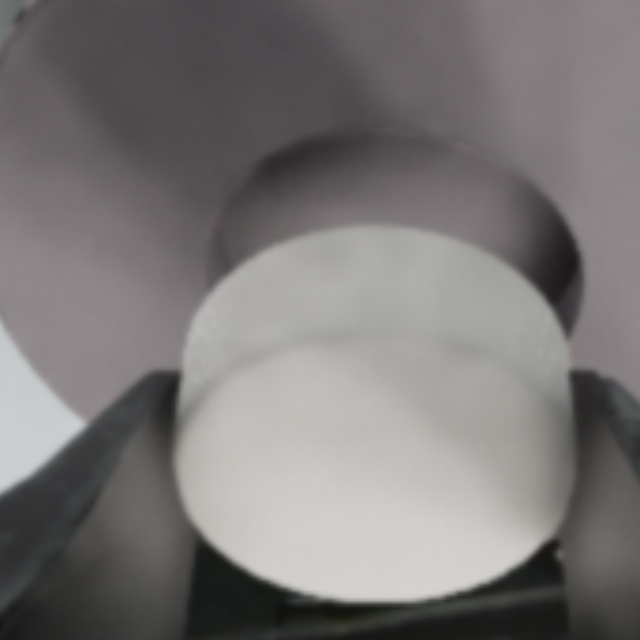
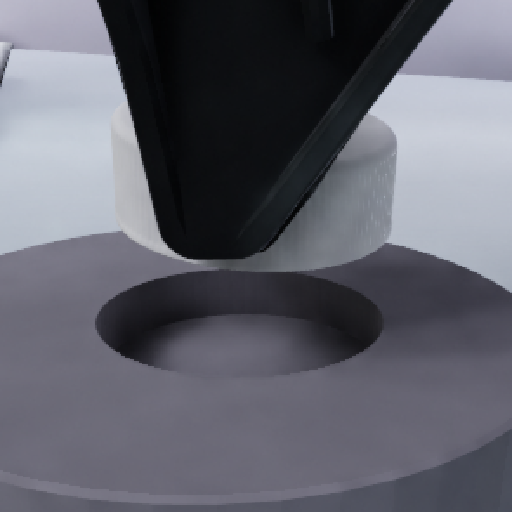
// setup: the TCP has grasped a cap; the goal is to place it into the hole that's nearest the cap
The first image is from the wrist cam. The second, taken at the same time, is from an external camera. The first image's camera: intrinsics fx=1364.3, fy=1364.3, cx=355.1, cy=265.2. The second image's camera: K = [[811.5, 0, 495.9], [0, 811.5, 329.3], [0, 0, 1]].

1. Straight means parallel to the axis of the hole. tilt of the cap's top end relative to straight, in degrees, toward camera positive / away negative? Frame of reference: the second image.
+5.5°
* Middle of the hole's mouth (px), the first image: (391, 283)
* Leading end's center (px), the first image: (376, 375)
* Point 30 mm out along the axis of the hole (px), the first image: (362, 471)
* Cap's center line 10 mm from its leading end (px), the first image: (374, 441)
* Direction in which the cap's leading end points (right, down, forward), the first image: [0.03, -0.64, 0.77]
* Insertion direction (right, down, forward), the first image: [0.12, -0.66, 0.74]
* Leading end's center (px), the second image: (259, 215)
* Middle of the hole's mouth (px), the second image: (246, 315)
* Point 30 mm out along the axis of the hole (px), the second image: (245, 139)
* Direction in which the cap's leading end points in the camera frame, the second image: [-0.15, 0.87, 0.47]
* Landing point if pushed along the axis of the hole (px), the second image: (259, 316)
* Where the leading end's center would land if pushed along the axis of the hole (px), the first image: (392, 270)

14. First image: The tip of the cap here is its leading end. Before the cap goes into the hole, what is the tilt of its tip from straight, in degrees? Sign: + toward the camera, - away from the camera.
-2.4°

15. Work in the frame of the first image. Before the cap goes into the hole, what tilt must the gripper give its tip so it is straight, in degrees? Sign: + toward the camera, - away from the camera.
+2.4°
